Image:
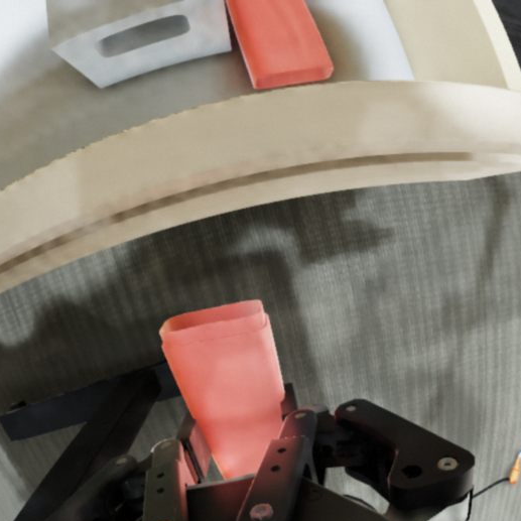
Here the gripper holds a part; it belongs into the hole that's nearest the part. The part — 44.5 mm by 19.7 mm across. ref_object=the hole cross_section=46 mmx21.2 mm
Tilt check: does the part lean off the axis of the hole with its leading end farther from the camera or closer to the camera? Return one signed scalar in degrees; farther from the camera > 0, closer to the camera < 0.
-11
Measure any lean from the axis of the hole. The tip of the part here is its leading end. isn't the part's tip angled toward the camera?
yes
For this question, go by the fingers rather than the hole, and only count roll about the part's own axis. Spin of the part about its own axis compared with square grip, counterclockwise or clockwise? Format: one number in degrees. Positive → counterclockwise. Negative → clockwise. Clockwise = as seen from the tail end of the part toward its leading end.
6
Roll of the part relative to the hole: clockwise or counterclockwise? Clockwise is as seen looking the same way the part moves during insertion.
Counterclockwise
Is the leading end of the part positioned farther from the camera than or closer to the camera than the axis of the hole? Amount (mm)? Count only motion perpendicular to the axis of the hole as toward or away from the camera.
24.9 mm closer
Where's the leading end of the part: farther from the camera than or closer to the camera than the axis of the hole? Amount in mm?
24.9 mm closer
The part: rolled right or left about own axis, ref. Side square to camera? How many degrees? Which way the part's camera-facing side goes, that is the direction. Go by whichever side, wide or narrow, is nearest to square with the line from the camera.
16° left
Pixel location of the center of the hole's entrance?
(142, 36)
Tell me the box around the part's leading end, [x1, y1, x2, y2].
[159, 298, 261, 333]
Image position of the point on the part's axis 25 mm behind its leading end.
(226, 367)
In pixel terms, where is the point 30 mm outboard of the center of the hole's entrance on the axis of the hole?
(152, 82)
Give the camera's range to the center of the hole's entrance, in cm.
20.4 cm
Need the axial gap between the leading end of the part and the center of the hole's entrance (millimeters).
143.9
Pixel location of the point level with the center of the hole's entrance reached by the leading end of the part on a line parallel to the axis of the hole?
(139, 7)
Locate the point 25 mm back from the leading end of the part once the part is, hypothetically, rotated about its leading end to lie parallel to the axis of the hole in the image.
(223, 372)
